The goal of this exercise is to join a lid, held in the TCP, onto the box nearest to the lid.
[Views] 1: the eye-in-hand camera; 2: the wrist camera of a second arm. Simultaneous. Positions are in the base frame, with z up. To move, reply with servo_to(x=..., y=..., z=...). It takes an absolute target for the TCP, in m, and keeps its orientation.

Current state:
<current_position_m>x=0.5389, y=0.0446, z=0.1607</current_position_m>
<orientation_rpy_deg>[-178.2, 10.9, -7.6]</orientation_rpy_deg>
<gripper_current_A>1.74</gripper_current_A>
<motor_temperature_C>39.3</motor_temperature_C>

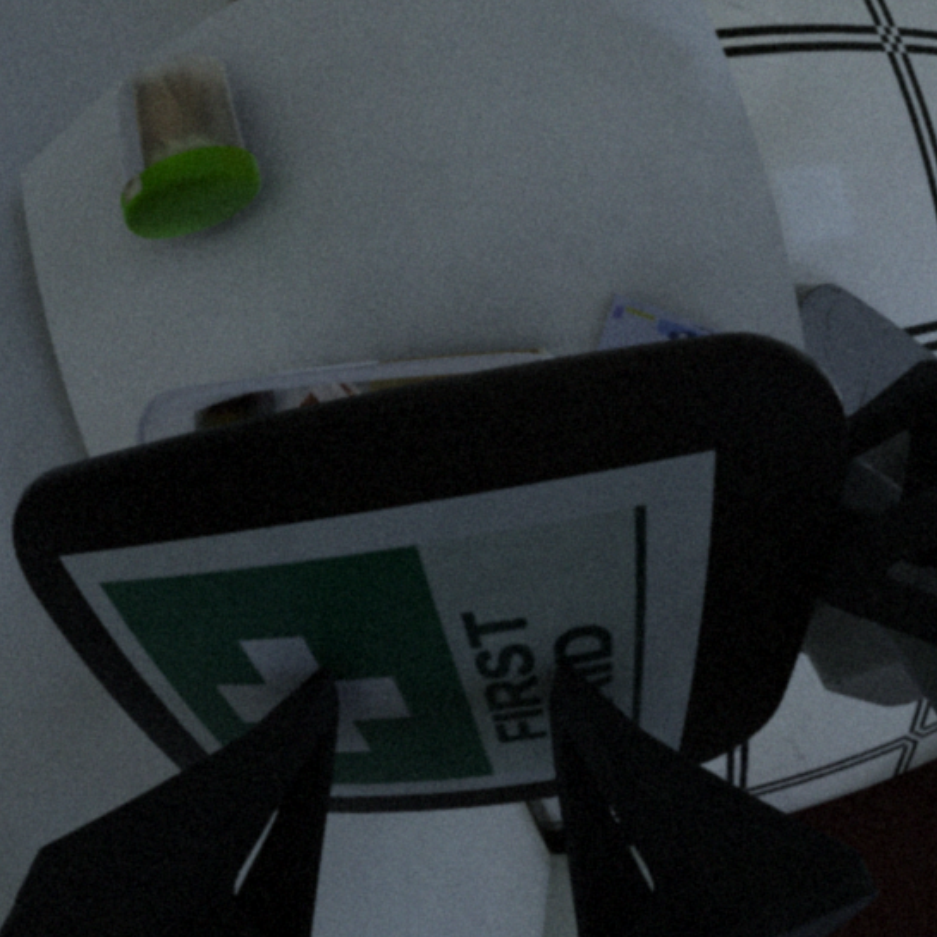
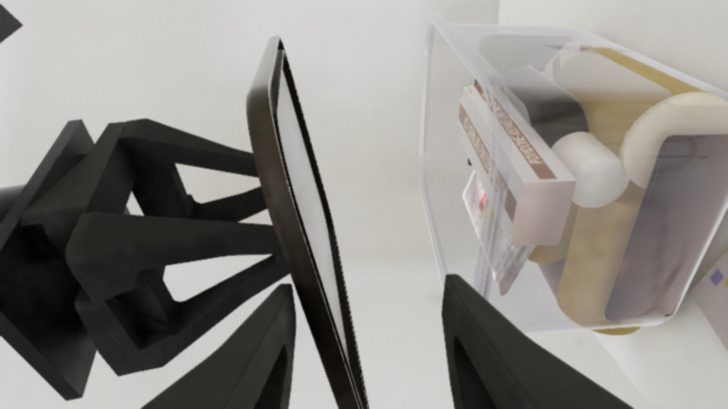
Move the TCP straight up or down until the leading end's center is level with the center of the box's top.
servo_to(x=0.5389, y=0.0446, z=0.0980)
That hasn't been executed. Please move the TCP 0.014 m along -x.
servo_to(x=0.5249, y=0.0446, z=0.1607)
